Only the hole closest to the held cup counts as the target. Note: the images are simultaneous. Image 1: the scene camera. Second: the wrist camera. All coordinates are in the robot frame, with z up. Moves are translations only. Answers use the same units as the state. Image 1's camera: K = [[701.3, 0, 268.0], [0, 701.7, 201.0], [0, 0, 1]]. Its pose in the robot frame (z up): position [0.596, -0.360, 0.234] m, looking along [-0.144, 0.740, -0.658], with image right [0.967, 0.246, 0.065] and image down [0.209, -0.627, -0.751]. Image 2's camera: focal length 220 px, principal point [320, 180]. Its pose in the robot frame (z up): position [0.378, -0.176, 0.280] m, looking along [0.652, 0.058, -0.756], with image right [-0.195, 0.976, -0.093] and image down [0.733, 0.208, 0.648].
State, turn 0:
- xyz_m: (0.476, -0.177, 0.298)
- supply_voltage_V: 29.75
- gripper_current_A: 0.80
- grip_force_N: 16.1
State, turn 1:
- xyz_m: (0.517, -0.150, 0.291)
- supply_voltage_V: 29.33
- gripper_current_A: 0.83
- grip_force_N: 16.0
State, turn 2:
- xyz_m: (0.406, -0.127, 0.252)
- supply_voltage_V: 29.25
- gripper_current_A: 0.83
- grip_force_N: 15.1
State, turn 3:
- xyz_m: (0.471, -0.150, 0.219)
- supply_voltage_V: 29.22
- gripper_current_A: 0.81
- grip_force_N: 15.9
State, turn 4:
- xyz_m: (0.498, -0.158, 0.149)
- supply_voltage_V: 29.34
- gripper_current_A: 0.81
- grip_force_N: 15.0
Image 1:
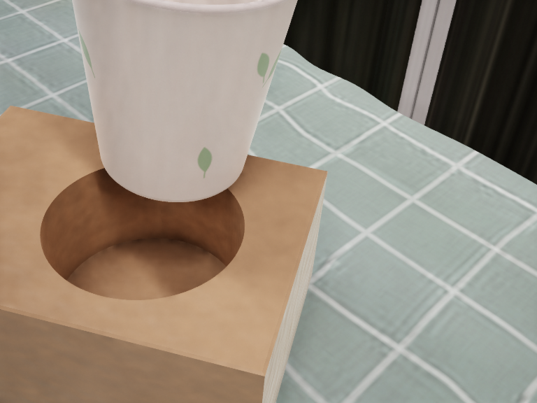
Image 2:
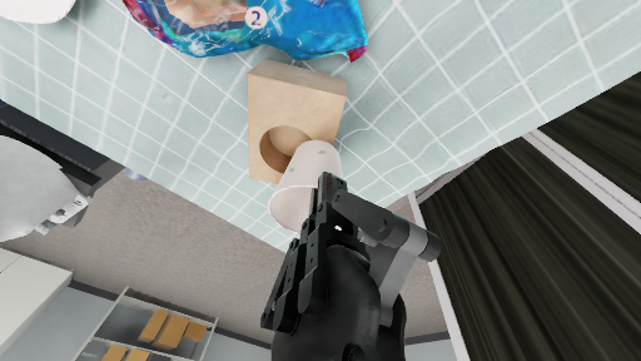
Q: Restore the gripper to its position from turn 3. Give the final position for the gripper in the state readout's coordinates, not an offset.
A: (0.471, -0.150, 0.219)
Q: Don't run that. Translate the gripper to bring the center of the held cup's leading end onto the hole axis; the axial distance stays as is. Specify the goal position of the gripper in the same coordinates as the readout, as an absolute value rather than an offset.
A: (0.500, -0.192, 0.149)
